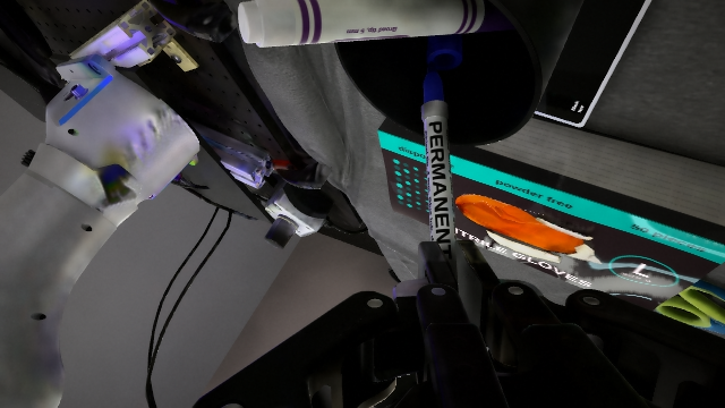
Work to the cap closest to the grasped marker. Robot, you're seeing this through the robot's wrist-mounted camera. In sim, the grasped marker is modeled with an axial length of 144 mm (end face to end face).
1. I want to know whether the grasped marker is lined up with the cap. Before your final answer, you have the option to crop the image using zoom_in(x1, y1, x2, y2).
zoom_in(360, 0, 480, 120)
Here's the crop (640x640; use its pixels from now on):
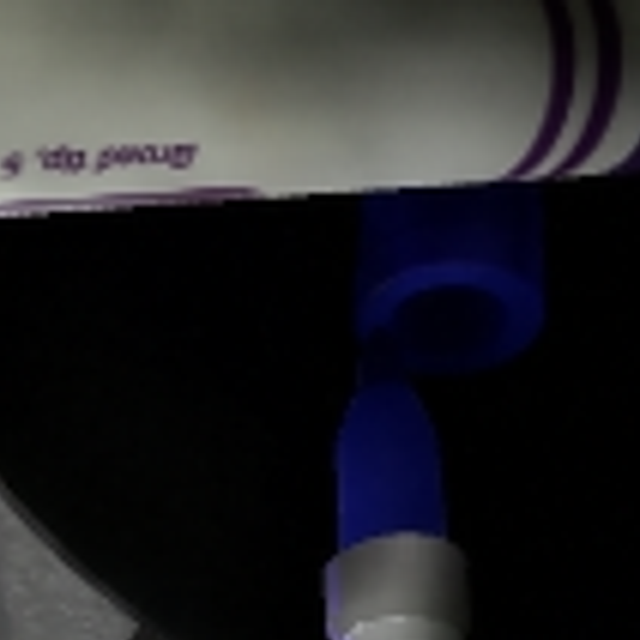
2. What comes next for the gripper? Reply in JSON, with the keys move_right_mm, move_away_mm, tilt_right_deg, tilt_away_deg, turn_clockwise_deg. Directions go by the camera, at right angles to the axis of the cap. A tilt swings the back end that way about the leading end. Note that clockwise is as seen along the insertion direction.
{"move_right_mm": 5.9, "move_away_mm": 1.6, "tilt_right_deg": -4, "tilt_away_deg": 0, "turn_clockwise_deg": 0}
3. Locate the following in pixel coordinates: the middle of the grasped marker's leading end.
(378, 331)
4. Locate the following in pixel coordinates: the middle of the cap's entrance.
(448, 322)
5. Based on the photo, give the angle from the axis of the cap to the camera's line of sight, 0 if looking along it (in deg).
54.7
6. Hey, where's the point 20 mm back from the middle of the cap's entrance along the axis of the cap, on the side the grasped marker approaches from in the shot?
(447, 530)
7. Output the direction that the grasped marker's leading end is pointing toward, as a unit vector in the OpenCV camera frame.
[-0.01, -0.95, 0.31]
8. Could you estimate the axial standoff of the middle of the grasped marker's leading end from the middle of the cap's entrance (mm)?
2
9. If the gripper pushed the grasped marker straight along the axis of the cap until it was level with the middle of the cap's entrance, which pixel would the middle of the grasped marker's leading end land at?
(378, 313)
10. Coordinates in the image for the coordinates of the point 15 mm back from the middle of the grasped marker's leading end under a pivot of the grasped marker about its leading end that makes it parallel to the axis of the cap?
(375, 487)
